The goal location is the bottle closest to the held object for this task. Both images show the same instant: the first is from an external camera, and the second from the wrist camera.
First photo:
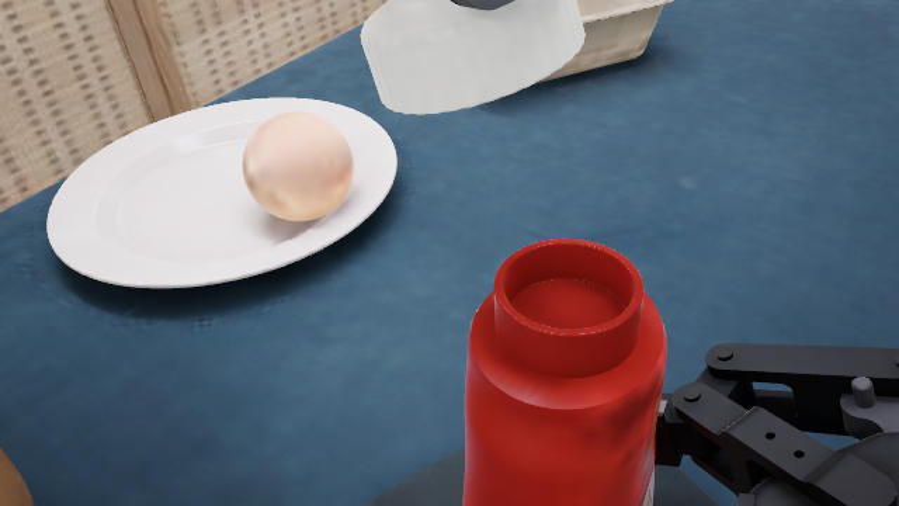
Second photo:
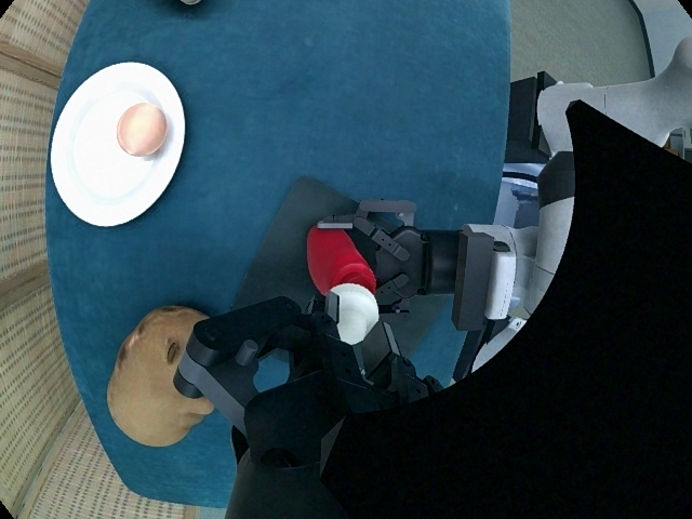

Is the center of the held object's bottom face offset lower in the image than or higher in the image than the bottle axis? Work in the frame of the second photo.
Higher
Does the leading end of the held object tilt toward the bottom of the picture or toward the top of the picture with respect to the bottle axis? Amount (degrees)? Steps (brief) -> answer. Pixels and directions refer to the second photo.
Leading end at (348, 310)
30 mm back along its center line: (349, 332)
If it were straight, that would be at (363, 331)
The difference has a component of 0.9 px toward the bottom of the picture
At about 1.49 px/mm, that's 0.9 / 1.49 = 0.6 mm
Its tail end leans asin(0.6 / 30) = 1° that way, so its leading end points toward the top of the picture
Answer: 1° up
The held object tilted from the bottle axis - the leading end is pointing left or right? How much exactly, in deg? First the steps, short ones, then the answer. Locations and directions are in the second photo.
Leading end at (348, 310)
30 mm back along its center line: (349, 332)
If it were straight, that would be at (363, 331)
The difference has a component of 12.9 px left
At about 1.67 px/mm, that's 12.9 / 1.67 = 7.7 mm
Its tail end leans asin(7.7 / 30) = 15° that way, so its leading end points right
Answer: 15° right
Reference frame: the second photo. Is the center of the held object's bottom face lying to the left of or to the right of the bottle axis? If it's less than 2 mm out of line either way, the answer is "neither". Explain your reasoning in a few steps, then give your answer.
Leading end at (348, 310), bottle at (358, 293)
Gap along the axis ≈ 41.0 mm
Pushed straight on, it lands at (334, 288)
Its miss has a component of 24.3 px left
Scale that way ≈ 1.19 px/mm
Offset = 24.3 / 1.19 = 20.4 mm
Answer: Left
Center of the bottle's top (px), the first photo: (567, 282)
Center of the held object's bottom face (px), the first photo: (480, 65)
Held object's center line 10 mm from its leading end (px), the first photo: (464, 13)
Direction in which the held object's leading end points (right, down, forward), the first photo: [0.30, 0.81, 0.51]
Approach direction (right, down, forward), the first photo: [0.07, 0.78, 0.62]
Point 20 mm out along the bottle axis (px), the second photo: (366, 302)
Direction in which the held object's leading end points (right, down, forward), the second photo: [-0.01, -0.28, 0.96]
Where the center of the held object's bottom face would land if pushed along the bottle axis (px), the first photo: (488, 242)
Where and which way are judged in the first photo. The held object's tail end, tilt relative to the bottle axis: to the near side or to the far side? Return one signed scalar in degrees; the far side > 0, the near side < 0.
5
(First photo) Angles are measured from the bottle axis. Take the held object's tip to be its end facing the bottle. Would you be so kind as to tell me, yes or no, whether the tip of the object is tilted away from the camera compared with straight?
No
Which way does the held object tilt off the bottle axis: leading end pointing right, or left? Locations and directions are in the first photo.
Right
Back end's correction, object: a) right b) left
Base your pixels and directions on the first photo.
a
